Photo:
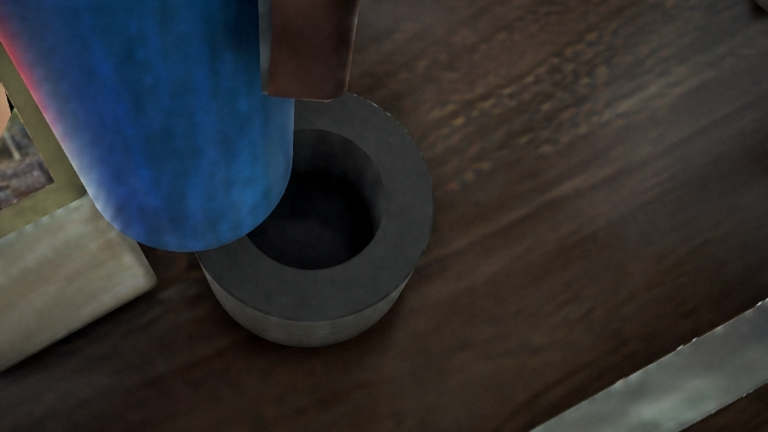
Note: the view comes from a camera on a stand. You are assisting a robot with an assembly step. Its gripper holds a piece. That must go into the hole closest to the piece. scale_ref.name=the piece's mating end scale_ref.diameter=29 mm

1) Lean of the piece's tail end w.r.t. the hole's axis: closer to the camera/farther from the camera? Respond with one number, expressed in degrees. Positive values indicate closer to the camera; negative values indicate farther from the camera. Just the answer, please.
-4
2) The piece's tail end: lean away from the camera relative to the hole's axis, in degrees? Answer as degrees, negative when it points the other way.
4
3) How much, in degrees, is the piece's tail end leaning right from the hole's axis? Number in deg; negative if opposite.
1
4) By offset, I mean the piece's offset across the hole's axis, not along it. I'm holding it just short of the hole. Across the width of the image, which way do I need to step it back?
To the right.
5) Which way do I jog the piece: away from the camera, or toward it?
away
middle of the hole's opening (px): (311, 197)
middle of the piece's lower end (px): (190, 157)
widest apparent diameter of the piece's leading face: 207 px
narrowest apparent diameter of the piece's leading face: 182 px
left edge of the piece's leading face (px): (84, 167)
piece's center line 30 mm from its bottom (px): (160, 33)
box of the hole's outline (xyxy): [236, 129, 385, 269]
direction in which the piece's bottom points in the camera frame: [-0.12, 0.37, 0.92]
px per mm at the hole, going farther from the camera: 4.7
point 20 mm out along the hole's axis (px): (313, 159)
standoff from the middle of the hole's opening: 42 mm
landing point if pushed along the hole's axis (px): (218, 239)
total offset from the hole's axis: 20 mm
